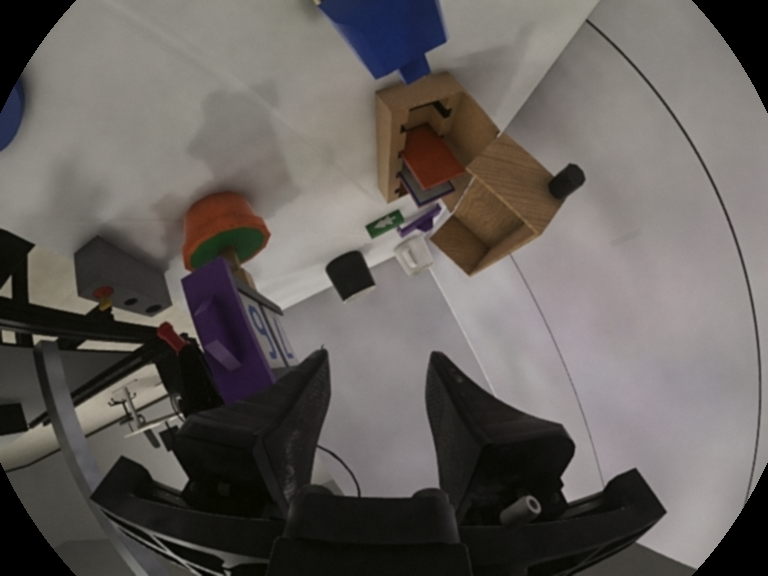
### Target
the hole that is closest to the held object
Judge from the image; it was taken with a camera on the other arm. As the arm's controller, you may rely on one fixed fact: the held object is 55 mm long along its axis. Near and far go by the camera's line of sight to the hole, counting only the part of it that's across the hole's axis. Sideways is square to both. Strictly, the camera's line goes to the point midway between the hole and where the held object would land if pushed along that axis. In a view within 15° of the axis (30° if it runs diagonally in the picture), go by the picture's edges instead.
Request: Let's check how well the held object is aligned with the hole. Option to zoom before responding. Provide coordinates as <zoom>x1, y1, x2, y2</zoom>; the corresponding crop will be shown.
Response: <zoom>110, 300, 210, 400</zoom>
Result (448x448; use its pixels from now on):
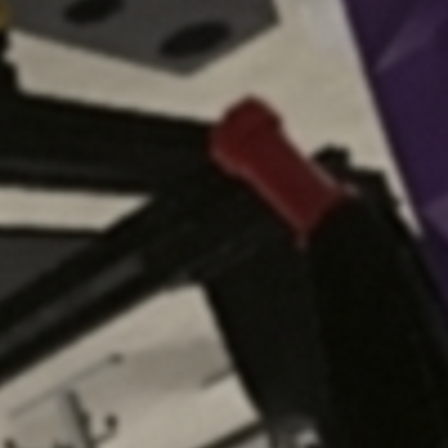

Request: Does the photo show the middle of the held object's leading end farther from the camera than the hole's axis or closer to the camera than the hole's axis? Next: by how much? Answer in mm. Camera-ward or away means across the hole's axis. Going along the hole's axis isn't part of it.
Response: Hard to tell from this view: somewhere between 4.0 mm closer and 10.0 mm farther. A closer look or another angle would help.

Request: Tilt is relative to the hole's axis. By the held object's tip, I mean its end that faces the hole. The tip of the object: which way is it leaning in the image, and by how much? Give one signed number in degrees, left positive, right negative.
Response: 24°

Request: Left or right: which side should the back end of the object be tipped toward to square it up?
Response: Left
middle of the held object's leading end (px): x=236, y=123
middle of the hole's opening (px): x=195, y=40
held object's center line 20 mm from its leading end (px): x=283, y=173
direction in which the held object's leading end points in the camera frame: [-0.81, -0.58, -0.01]
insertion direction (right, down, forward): [-0.46, -0.88, 0.11]
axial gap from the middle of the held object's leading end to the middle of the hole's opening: 24.1 mm
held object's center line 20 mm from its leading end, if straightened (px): x=260, y=196
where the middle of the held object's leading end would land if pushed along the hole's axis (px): x=210, y=38
